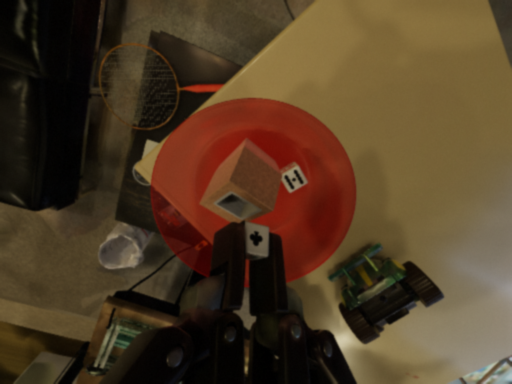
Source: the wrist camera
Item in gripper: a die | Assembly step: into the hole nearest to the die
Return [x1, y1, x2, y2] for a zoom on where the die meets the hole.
[190, 150, 300, 260]
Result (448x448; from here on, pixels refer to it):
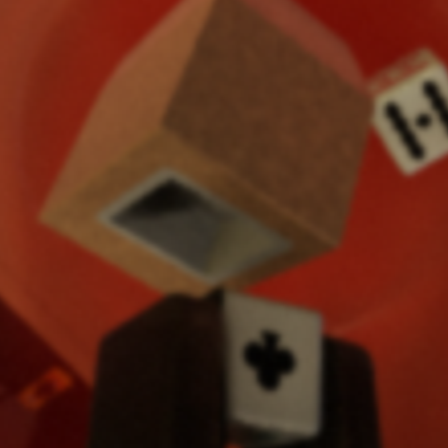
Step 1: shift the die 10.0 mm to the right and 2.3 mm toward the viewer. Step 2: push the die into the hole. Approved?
Not yet. That move goes the wrong way. Tilt the die's back end 12° to the left and 8° toward the viewer, pivoting on its leading end. Roll it 6° clockwise, as seen from its back end. Move the die 10.0 mm to the left and 2.3 mm toward the viewer. Then guide it straight in.
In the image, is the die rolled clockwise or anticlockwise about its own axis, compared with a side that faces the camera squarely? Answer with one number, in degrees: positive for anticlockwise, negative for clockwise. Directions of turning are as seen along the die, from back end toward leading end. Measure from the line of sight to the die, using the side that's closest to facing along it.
-27
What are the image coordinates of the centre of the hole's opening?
(191, 231)
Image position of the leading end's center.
(242, 311)
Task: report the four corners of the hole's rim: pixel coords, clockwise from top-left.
(108, 219), (174, 175), (278, 243), (205, 278)
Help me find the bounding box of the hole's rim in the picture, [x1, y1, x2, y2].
[108, 175, 278, 278]
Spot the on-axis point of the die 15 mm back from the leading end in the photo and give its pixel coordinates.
(231, 427)
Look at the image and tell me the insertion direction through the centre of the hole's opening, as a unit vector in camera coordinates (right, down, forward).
[0.25, -0.77, 0.58]
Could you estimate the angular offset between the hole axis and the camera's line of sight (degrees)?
60°
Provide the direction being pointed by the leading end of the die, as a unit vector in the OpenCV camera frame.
[0.07, -0.89, 0.45]
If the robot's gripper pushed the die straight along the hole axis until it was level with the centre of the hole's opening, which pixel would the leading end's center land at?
(257, 262)
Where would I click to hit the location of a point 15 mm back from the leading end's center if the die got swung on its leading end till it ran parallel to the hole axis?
(208, 417)
